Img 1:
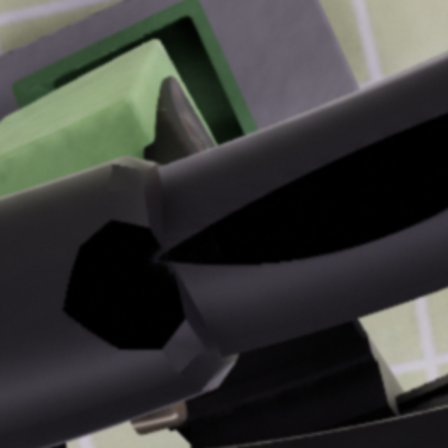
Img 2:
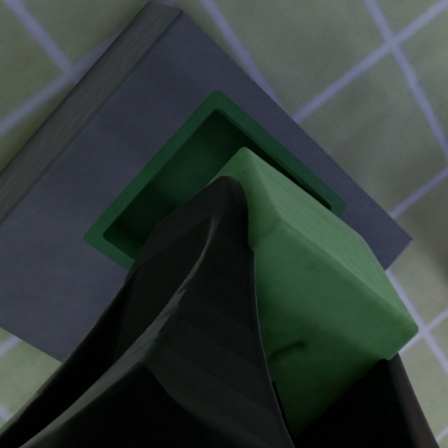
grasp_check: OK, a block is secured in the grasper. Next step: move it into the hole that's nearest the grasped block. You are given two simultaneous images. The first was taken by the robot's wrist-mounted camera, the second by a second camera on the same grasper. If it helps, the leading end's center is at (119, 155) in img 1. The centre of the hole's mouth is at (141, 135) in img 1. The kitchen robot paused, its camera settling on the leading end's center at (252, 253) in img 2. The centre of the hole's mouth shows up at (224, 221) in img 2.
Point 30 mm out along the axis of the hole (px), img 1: (113, 162)
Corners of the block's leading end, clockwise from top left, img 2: (245, 139), (365, 240), (258, 351), (130, 268)
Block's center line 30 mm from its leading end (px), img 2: (283, 332)
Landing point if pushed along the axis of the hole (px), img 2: (222, 220)
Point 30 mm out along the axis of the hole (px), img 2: (267, 269)
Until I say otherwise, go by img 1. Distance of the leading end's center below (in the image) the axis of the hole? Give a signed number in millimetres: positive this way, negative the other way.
0
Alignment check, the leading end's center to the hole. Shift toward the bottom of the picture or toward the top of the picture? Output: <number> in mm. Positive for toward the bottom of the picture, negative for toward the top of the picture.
0
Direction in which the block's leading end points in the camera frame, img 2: [-0.22, -0.43, 0.87]
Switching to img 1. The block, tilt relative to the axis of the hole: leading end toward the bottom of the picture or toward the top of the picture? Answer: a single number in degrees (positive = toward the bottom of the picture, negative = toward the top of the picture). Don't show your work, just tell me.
-9
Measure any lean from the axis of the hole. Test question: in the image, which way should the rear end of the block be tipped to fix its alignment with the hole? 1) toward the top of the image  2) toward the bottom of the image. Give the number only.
1
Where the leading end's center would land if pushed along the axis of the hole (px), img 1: (139, 136)
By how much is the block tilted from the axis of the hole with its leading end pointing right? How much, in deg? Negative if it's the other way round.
-1
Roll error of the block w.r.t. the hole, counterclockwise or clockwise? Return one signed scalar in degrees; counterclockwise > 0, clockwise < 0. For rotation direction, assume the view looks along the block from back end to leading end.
3
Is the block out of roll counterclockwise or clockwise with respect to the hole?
Counterclockwise
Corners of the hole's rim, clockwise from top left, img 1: (22, 87), (189, 13), (265, 181), (94, 249)
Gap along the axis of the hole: 22 mm
